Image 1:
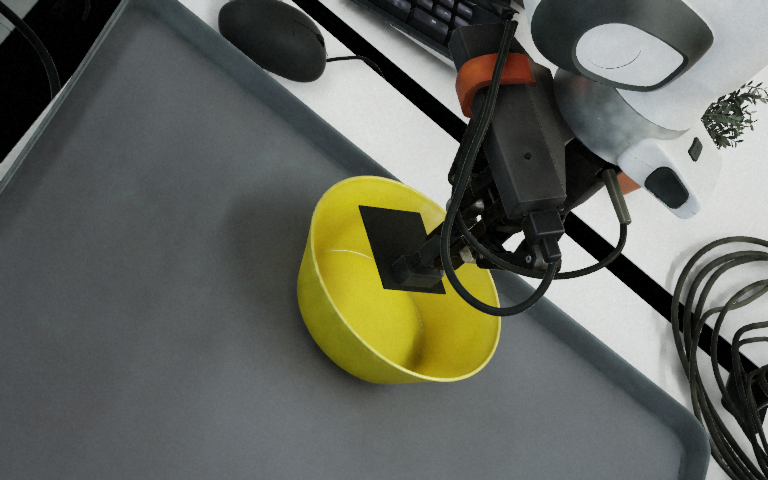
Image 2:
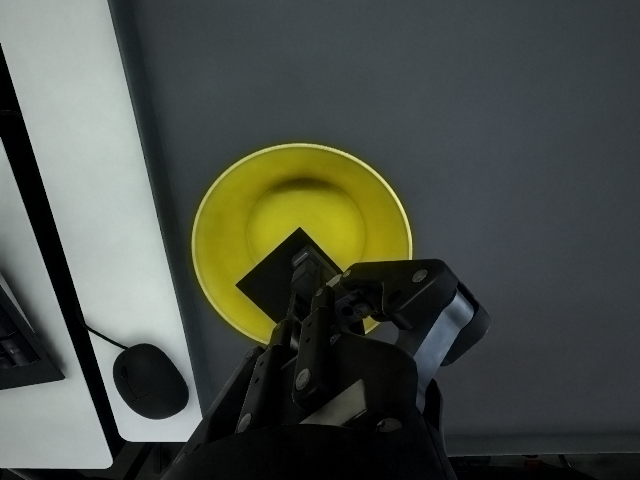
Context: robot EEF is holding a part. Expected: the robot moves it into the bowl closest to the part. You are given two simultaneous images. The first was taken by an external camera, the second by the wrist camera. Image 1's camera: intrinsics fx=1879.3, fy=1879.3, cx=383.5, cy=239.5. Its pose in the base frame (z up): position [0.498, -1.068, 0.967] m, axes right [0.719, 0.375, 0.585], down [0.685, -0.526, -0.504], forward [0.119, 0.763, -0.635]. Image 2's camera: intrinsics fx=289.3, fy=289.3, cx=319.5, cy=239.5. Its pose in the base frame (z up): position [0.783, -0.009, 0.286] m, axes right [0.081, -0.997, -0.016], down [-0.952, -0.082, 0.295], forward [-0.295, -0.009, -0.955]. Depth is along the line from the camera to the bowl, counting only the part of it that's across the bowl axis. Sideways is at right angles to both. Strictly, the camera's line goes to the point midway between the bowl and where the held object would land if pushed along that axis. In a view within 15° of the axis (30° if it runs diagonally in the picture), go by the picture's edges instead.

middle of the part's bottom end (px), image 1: [401, 250]
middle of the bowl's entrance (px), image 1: [408, 275]
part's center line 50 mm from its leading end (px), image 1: [442, 216]
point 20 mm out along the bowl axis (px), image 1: [424, 262]
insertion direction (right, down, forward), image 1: [-0.59, 0.50, 0.64]
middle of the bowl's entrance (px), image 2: [301, 259]
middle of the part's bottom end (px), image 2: [293, 283]
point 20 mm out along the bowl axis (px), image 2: [299, 269]
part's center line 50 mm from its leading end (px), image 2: [285, 317]
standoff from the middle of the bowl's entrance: 9.1 mm
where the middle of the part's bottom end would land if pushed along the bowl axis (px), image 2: [295, 278]
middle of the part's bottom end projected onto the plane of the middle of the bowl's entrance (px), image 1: [394, 256]

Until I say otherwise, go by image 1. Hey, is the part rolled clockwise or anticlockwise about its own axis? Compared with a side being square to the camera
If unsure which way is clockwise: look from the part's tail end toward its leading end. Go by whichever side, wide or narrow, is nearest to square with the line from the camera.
clockwise

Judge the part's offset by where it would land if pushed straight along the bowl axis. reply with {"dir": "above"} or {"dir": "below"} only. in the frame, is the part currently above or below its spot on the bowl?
{"dir": "above"}

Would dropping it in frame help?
Yes
